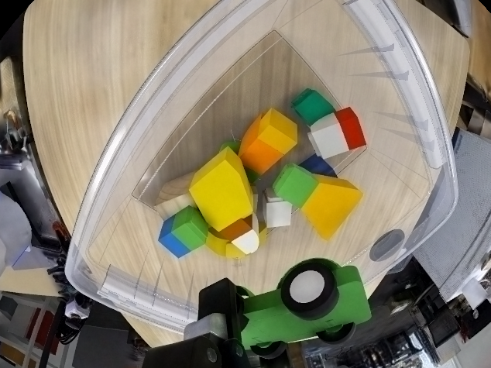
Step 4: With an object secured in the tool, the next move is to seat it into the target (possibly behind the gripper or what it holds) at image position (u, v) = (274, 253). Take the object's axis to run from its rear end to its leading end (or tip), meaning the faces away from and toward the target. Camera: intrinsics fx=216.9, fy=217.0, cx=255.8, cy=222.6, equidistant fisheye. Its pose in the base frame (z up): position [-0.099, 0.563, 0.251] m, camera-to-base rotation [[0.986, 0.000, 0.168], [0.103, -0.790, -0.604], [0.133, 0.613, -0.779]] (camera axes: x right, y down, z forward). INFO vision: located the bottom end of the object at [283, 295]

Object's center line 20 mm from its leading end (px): [285, 324]
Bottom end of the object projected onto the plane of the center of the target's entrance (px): [275, 263]
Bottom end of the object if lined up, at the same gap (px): [282, 286]
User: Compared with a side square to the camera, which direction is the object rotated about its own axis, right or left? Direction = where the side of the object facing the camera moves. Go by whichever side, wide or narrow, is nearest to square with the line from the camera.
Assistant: Left
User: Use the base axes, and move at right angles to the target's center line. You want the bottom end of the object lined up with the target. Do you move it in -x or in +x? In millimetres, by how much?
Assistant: 2.4 mm -x
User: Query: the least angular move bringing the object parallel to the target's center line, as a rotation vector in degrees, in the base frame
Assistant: [-2, 9, 0]
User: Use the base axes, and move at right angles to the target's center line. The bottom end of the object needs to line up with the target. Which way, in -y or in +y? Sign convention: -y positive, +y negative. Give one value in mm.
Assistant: -9.6
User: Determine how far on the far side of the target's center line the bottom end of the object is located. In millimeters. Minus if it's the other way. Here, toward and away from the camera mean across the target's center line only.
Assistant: 9.9
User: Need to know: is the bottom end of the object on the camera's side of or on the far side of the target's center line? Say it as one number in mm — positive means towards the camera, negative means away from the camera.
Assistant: -9.9
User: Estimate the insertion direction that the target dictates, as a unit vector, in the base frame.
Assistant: [0.00, 0.00, -1.00]
